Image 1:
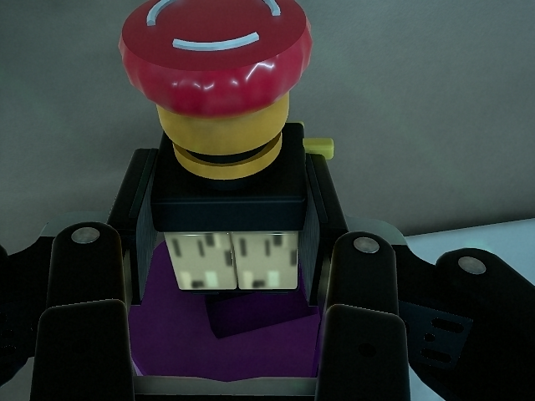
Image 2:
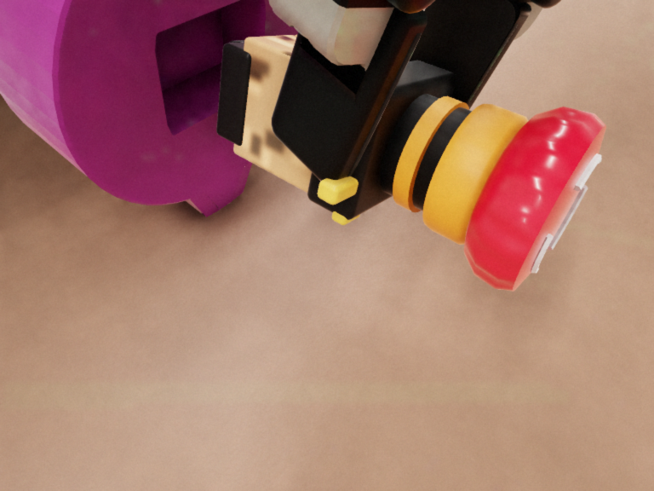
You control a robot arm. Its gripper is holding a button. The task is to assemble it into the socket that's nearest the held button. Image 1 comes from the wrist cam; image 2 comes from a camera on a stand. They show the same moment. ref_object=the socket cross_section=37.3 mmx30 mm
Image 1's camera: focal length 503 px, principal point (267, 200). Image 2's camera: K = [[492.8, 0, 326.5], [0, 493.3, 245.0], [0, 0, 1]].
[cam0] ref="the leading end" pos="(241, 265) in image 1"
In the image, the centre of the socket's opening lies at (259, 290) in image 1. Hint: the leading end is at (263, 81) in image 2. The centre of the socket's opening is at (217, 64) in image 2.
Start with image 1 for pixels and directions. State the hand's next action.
Tilt the button's back end 7 degrees away from the camera, pivoting on its leading end. Twist it 17 degrees counterclockwise, as seen from its back end. Move the button 5.1 mm right. Then slide it straight in.
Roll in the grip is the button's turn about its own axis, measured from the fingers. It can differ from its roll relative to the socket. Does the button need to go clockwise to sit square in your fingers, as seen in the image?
No
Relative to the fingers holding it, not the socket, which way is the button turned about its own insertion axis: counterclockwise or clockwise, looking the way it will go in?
Clockwise
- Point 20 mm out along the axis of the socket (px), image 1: (256, 247)
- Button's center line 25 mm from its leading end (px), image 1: (235, 212)
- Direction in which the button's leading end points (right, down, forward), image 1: [0.03, 0.69, 0.72]
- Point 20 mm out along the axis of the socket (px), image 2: (269, 98)
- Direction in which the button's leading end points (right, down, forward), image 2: [-0.79, -0.46, 0.41]
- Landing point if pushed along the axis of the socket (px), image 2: (230, 61)
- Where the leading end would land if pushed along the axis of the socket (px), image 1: (244, 291)
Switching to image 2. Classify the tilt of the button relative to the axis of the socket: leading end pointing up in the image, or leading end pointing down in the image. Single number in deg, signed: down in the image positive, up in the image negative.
6
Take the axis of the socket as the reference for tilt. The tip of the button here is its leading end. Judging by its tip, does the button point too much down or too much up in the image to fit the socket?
down
